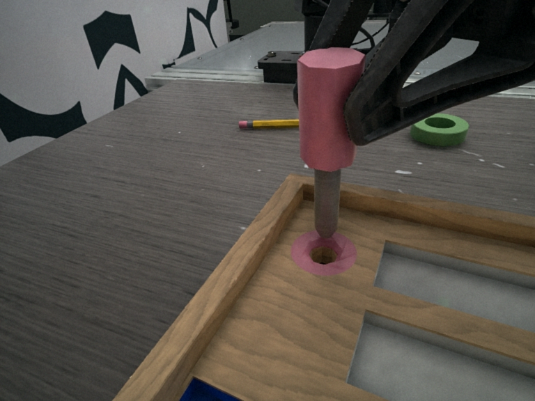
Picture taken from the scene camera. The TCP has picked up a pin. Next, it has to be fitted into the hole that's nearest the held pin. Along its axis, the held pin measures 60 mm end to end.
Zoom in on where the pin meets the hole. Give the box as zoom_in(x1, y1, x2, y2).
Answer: zoom_in(230, 140, 370, 280)
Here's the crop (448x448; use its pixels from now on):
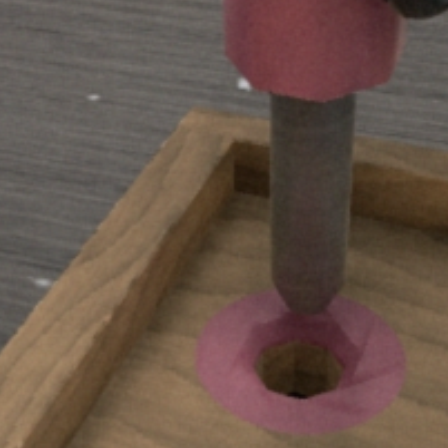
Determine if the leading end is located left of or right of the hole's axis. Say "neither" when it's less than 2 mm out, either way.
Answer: neither
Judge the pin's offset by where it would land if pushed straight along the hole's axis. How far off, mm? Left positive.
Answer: -0.6 mm
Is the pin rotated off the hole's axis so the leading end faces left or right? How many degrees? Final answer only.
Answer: Right, 0.5°
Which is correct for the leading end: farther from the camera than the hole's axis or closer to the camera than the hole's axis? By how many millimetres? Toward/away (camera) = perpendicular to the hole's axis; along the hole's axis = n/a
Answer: Farther, 6.9 mm
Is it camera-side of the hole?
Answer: No.
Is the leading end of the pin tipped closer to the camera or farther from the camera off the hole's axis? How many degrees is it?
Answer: Farther, 4.9°
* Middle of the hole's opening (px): (299, 355)
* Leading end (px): (307, 299)
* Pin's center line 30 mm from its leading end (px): (313, 71)
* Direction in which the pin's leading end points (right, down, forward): [0.09, 0.76, 0.64]
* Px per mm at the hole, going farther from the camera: 6.6
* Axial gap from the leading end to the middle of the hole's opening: 1.8 mm
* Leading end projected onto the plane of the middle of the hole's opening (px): (306, 312)
